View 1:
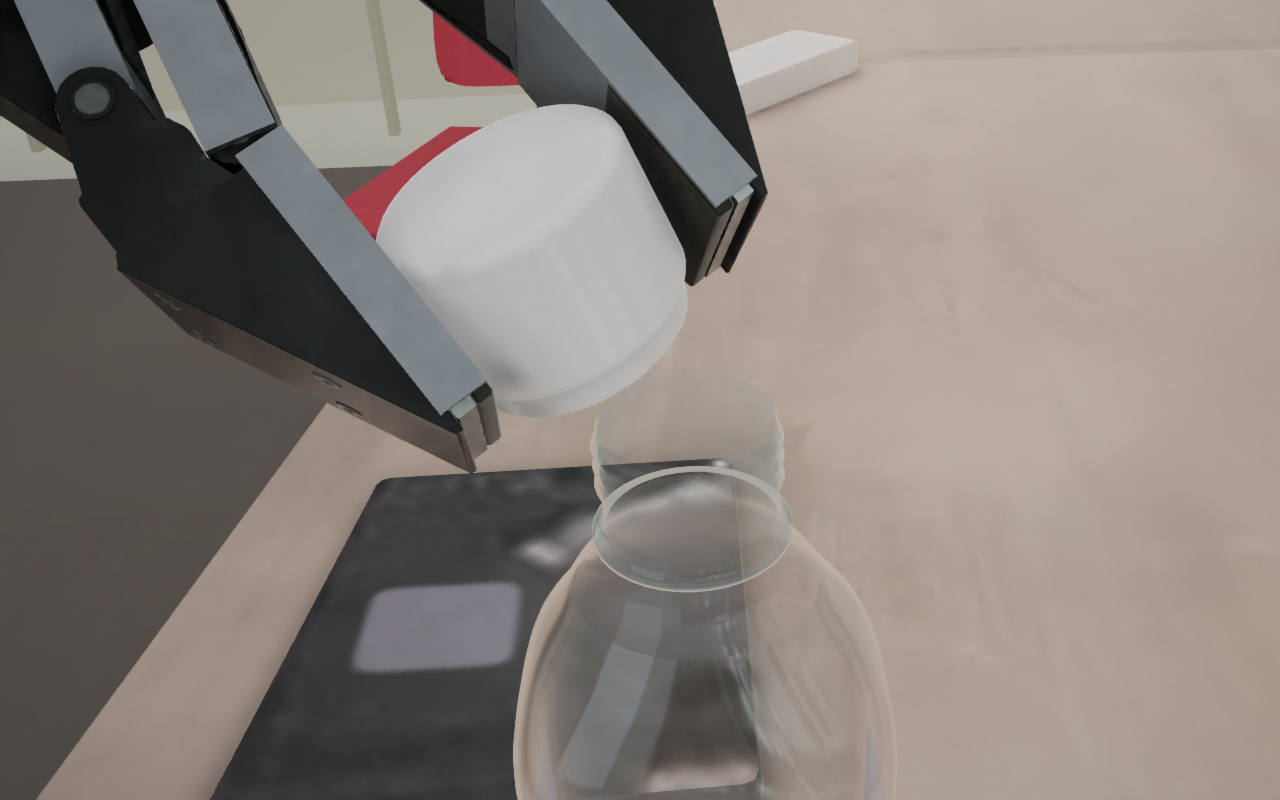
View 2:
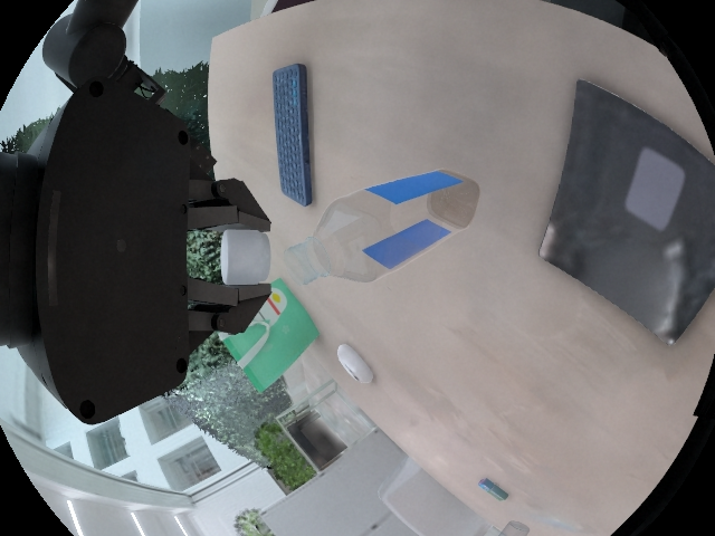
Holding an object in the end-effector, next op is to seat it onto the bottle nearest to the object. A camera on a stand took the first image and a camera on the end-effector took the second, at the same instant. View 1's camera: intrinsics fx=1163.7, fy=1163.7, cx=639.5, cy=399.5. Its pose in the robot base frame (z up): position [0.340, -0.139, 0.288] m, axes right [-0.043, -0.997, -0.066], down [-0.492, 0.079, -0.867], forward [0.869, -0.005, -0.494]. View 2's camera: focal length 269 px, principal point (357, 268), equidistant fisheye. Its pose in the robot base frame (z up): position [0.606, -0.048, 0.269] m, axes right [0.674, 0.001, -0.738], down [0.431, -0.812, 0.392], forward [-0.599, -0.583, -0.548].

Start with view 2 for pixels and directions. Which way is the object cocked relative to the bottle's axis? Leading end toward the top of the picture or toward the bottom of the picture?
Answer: down
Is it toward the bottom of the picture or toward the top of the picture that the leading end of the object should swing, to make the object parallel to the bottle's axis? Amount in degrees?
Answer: up, 22°
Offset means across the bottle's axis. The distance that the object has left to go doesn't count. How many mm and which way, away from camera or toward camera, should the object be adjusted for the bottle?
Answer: 2.9 mm away from the camera.
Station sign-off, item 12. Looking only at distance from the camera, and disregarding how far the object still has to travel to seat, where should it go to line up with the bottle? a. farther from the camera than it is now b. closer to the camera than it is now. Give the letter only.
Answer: a
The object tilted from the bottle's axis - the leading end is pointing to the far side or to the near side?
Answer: far side
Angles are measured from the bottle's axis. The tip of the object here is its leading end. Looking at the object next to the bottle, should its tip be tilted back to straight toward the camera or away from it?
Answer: Its tip should be tilted back toward the camera.
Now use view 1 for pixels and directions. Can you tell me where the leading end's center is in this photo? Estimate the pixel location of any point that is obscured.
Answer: (582, 335)
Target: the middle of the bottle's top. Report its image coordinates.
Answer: (686, 429)
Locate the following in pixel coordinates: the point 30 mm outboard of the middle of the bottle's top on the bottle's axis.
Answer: (675, 225)
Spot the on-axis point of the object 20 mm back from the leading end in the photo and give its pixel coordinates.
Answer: (509, 211)
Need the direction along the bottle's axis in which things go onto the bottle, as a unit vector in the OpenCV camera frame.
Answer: [0.07, 0.87, 0.49]
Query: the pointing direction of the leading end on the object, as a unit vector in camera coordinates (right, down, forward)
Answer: [0.39, 0.69, 0.61]
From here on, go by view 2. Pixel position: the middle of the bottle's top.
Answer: (296, 266)
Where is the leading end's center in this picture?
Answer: (263, 257)
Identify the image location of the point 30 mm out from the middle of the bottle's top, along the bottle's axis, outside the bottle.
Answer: (254, 286)
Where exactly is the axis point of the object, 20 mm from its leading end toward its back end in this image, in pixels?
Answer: (231, 257)
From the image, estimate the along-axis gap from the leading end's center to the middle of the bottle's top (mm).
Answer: 18.3 mm
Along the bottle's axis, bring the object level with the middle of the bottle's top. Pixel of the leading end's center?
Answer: (289, 246)
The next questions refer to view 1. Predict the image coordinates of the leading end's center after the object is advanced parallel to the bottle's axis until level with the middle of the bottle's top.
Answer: (594, 457)
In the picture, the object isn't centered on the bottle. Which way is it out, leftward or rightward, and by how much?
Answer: Leftward, 12.8 mm
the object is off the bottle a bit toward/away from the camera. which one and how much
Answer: toward, 5.5 mm
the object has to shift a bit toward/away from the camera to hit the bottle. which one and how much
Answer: away, 5.5 mm
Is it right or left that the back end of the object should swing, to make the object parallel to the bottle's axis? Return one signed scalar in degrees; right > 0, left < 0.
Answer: 20
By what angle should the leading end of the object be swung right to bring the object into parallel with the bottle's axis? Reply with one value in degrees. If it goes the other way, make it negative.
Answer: -20
